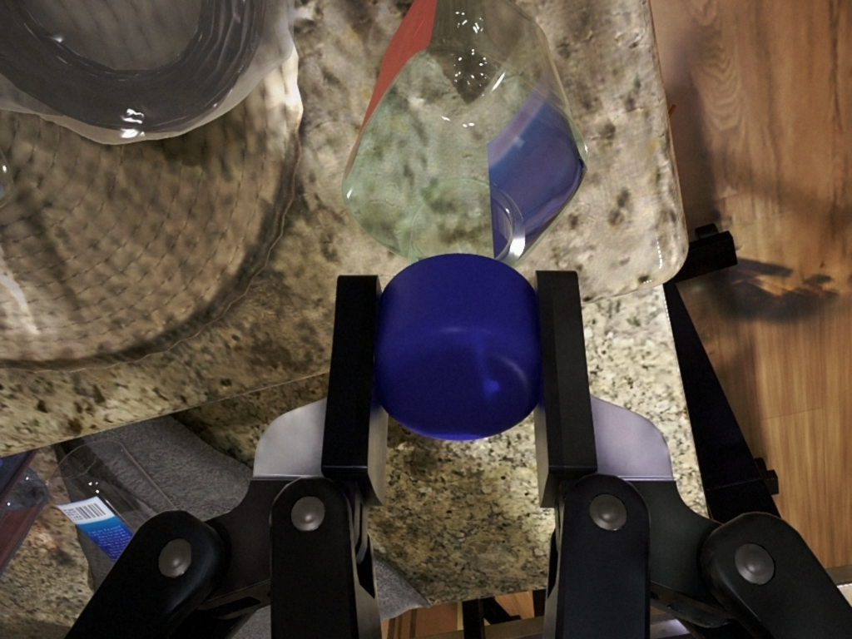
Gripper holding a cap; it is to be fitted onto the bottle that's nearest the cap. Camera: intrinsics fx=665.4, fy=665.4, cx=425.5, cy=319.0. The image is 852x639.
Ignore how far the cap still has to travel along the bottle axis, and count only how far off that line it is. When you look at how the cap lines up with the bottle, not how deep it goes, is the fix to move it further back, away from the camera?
Yes

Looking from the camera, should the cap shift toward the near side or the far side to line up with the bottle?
Far side

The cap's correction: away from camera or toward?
Away from the camera.

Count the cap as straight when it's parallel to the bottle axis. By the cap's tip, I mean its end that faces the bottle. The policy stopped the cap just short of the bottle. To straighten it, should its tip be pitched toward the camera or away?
Its tip should be pitched away from the camera.
